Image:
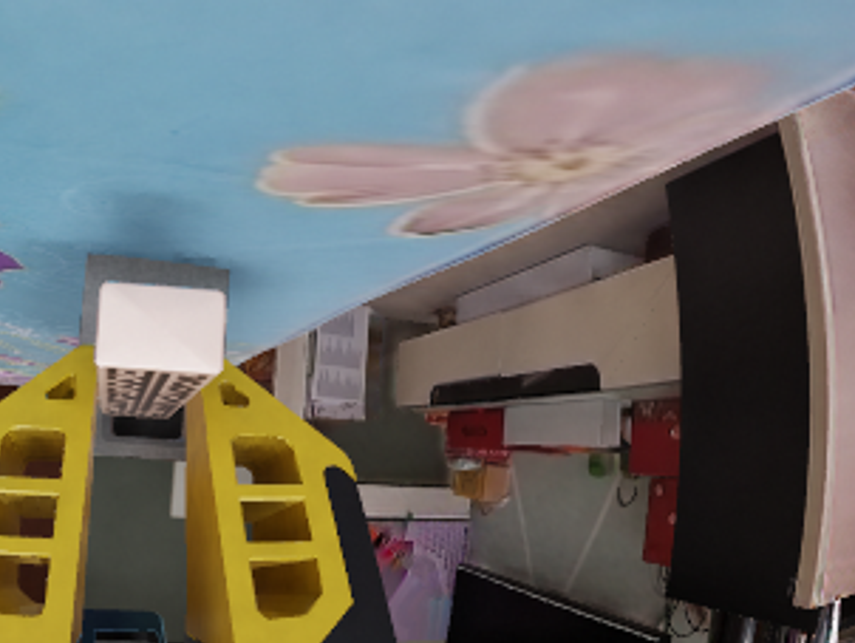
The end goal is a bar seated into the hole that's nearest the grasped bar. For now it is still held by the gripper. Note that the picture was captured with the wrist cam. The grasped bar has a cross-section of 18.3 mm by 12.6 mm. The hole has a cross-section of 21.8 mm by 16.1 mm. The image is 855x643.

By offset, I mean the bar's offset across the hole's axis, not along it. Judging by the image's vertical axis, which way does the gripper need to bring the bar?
Down
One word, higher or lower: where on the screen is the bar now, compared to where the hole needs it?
higher
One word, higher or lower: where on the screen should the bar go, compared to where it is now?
lower
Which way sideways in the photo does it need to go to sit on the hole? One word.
right
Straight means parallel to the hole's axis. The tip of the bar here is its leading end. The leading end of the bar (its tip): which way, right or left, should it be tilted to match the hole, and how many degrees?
Right, 2°
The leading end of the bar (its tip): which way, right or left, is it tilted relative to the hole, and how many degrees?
Left, 2°
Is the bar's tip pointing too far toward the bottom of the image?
Yes
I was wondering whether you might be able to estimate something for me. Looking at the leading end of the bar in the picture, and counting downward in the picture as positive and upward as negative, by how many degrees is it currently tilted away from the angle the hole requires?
+4°
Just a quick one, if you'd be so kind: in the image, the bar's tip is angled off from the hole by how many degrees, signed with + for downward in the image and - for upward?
+4°
